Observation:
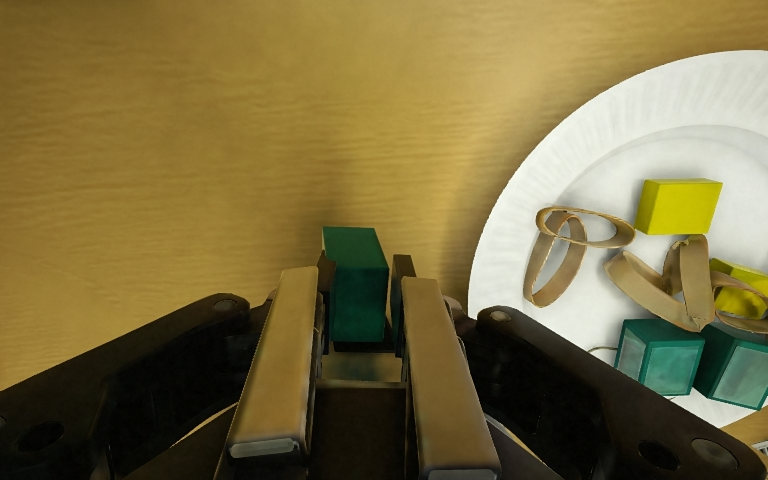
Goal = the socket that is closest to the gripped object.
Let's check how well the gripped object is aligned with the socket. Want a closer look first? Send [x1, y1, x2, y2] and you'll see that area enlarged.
[250, 180, 450, 380]
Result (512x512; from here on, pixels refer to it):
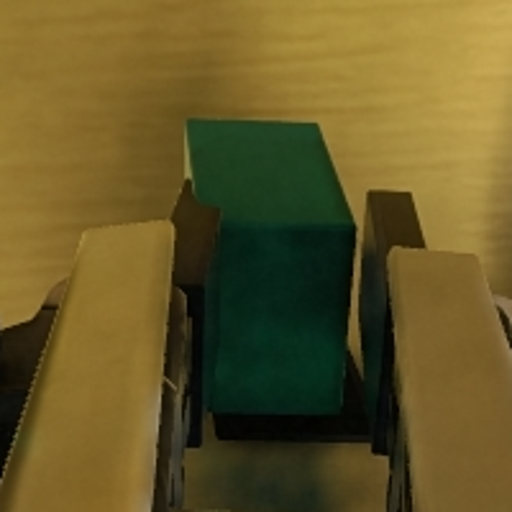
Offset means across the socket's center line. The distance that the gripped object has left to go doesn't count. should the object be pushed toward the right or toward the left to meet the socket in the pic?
toward the right
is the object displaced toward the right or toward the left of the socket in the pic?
toward the left
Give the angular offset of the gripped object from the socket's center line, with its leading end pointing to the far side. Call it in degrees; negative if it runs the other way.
10
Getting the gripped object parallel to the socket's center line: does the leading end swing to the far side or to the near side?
Near side
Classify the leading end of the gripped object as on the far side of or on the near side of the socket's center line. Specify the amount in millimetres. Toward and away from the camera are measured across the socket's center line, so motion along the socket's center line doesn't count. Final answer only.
0.5 mm to the near side
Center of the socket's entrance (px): (284, 376)
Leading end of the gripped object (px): (257, 349)
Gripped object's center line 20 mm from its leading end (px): (257, 248)
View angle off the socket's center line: 57 deg
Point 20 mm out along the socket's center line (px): (287, 268)
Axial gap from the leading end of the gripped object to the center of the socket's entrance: 5.4 mm
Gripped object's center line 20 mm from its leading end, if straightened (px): (259, 238)
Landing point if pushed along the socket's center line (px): (257, 377)
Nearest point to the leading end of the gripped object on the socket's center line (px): (285, 347)
